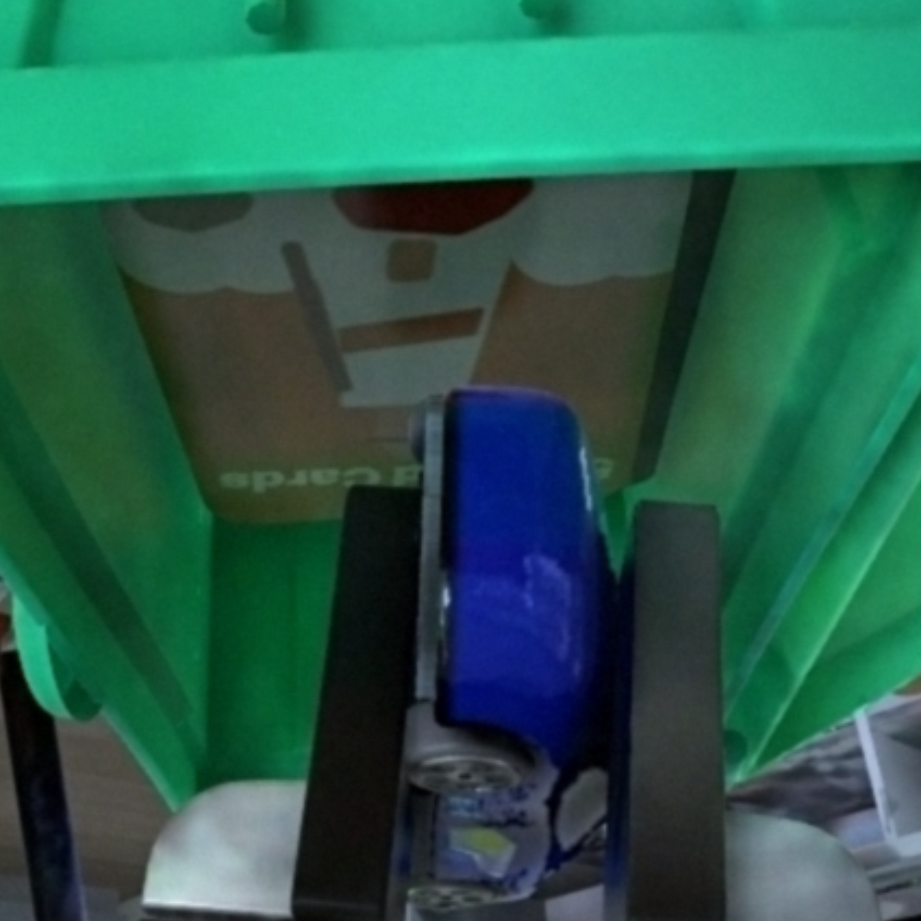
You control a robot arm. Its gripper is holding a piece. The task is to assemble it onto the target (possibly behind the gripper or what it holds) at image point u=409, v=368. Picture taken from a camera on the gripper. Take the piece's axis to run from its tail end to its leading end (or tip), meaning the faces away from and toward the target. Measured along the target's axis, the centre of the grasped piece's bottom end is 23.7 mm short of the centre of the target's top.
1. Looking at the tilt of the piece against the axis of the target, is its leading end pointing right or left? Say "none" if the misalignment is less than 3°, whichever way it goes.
Right
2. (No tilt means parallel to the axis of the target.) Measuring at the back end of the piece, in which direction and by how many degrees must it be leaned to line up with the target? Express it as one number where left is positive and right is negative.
-6°
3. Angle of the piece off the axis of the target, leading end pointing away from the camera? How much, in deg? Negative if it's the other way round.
0
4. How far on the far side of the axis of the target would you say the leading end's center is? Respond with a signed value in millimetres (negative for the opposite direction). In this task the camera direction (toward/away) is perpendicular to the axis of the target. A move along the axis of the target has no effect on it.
-2.5
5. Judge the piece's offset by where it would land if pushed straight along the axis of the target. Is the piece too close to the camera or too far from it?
Too close
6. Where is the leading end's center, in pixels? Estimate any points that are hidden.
(481, 532)
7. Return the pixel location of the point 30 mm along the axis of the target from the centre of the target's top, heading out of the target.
(426, 601)
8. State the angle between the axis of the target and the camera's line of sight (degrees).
55°
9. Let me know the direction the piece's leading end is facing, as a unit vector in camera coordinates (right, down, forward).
[0.03, -0.85, 0.52]
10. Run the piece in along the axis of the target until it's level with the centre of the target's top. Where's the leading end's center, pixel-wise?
(462, 351)
